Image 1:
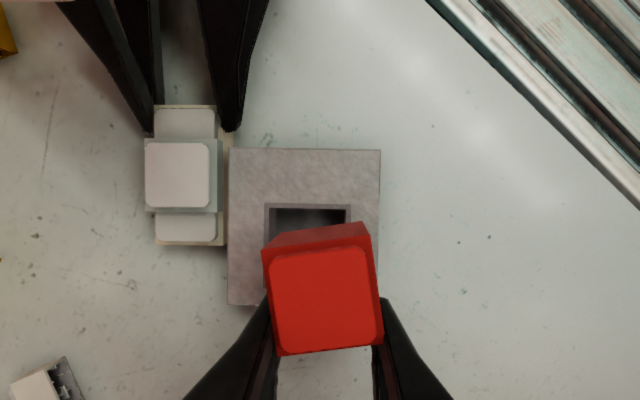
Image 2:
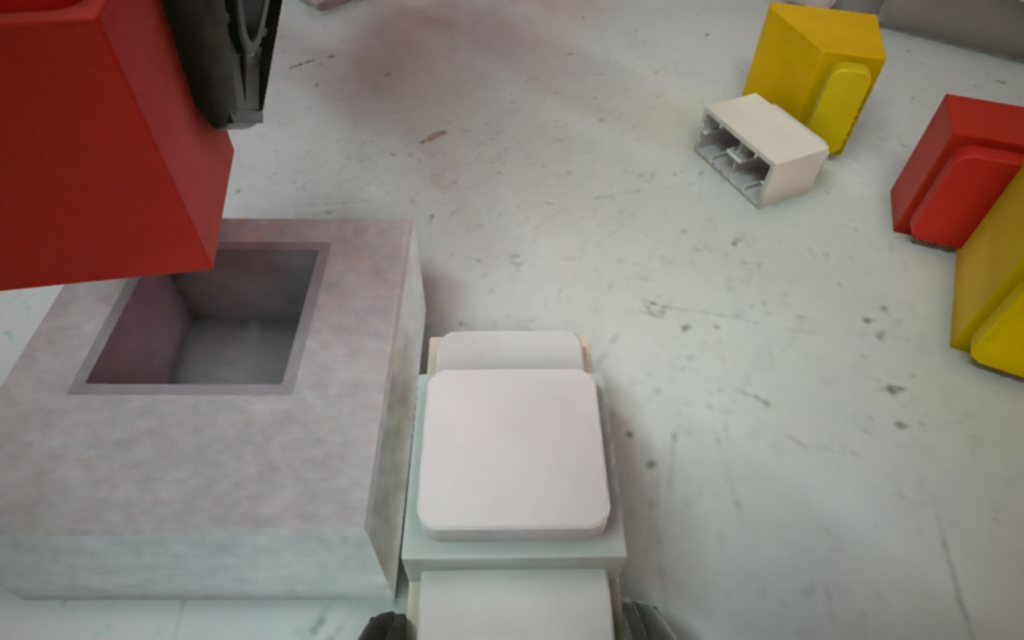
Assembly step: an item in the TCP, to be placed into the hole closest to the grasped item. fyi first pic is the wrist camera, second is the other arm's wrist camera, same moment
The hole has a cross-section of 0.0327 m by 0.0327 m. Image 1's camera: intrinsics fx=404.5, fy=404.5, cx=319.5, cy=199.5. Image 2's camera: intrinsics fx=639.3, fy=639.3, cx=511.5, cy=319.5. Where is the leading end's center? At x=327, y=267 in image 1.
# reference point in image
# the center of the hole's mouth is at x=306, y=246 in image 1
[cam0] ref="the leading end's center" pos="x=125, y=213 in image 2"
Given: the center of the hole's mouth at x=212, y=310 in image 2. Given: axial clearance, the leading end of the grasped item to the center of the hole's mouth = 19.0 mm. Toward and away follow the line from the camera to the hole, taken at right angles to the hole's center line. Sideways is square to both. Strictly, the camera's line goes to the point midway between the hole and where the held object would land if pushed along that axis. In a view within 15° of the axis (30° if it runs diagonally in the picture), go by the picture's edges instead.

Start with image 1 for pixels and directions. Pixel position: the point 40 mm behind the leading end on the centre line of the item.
x=322, y=298

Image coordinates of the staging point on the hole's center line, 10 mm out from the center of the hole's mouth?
x=304, y=250

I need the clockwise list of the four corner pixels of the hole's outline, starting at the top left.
x=269, y=207, x=345, y=209, x=344, y=285, x=268, y=283

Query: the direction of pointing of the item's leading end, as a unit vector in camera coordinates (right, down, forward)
[0.05, -0.05, 1.00]

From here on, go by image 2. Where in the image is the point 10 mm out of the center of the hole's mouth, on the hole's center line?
x=192, y=272

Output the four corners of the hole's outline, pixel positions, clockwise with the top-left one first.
x=154, y=248, x=319, y=249, x=281, y=384, x=84, y=383

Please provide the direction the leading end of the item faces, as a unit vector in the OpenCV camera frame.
[-0.02, 0.65, 0.76]

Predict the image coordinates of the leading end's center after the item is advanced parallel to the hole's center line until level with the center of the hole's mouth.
x=170, y=291

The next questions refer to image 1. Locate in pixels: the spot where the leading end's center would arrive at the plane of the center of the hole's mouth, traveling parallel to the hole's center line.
x=328, y=258

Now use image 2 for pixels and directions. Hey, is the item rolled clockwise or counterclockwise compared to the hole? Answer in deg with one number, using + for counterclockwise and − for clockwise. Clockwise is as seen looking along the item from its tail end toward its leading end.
10

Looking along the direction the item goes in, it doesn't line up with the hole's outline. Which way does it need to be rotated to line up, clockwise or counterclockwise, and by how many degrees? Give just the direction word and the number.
clockwise 10

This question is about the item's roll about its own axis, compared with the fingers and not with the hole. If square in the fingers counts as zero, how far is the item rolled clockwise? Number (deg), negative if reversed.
-10

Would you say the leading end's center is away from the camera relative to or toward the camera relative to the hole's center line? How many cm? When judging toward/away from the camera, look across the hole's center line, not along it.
Away, 0.9 cm

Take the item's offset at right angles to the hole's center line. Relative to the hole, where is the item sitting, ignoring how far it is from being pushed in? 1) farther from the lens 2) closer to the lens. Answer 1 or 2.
1

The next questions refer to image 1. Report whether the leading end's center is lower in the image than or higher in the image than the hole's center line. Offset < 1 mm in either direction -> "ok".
Lower

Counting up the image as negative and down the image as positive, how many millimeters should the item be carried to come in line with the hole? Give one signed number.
-5 mm
